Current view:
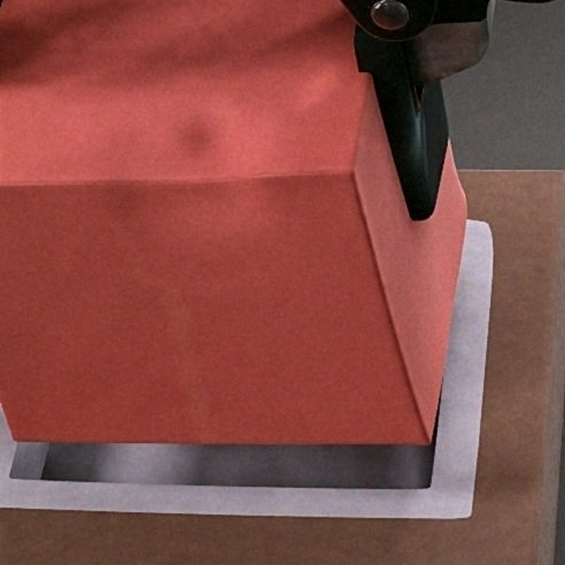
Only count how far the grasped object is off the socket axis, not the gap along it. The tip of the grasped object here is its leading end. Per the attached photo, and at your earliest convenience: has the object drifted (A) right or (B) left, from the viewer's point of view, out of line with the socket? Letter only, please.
A
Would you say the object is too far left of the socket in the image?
No
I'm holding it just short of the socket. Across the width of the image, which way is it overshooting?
To the right.
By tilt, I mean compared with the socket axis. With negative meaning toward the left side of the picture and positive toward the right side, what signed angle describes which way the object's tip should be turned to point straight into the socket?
-4°
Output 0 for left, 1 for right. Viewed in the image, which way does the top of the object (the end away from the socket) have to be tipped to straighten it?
1
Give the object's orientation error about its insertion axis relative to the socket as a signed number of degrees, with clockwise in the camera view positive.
3°
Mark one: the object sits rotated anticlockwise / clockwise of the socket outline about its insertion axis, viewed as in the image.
clockwise
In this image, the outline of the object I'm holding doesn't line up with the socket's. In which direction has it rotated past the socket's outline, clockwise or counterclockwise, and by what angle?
Clockwise, 3°.
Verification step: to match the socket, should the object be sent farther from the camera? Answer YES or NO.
YES
